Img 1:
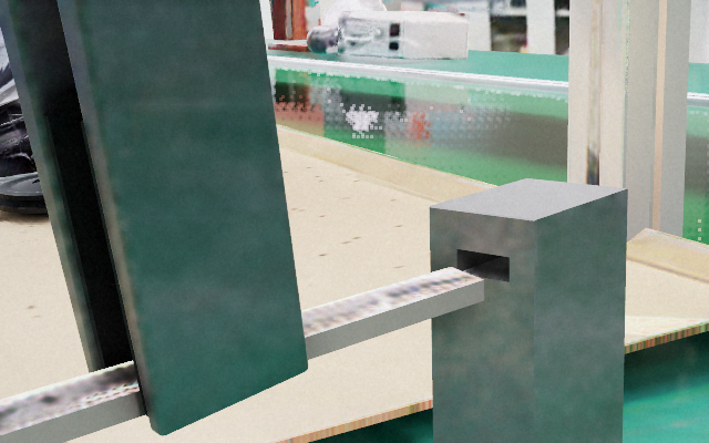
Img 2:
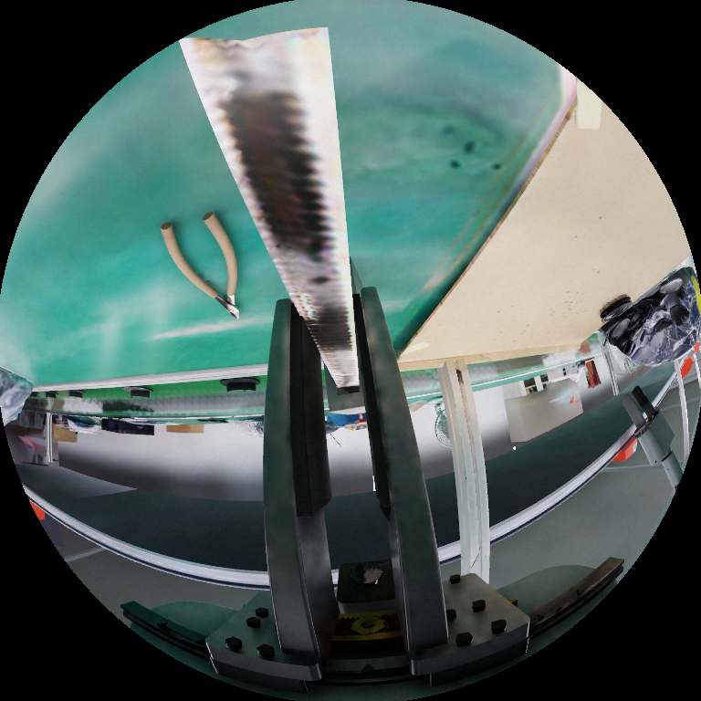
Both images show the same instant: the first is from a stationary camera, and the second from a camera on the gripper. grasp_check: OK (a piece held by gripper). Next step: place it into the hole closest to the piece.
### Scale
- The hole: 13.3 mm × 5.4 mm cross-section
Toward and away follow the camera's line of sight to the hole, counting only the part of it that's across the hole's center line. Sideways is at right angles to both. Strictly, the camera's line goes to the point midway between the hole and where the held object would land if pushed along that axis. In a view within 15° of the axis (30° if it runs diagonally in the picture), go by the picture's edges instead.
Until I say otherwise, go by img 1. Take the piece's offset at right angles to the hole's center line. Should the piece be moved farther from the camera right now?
No
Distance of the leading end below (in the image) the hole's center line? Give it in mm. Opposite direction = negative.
+2.4
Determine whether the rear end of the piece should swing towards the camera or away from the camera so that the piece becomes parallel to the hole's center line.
Towards
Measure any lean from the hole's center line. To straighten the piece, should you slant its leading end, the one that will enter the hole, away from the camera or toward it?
away
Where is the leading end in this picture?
(469, 282)
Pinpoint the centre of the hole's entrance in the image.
(482, 265)
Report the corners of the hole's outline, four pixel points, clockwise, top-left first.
(456, 248), (509, 257), (509, 282), (457, 273)
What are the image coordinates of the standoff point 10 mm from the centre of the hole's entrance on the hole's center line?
(455, 275)
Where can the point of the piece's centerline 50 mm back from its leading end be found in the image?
(273, 343)
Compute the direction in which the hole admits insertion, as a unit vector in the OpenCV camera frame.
[0.65, -0.18, 0.74]
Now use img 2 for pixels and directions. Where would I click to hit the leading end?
(348, 382)
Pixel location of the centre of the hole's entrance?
(347, 389)
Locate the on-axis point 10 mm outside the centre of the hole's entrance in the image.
(342, 386)
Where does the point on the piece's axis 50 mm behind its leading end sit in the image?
(339, 349)
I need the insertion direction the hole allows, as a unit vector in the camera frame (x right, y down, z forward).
[0.26, 0.28, 0.92]
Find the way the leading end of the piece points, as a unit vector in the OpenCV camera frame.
[0.05, 0.36, 0.93]
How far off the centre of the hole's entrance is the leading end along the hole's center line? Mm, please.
2.7 mm
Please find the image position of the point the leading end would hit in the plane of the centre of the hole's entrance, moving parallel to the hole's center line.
(349, 382)
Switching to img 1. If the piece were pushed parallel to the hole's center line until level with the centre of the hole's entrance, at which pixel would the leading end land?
(477, 279)
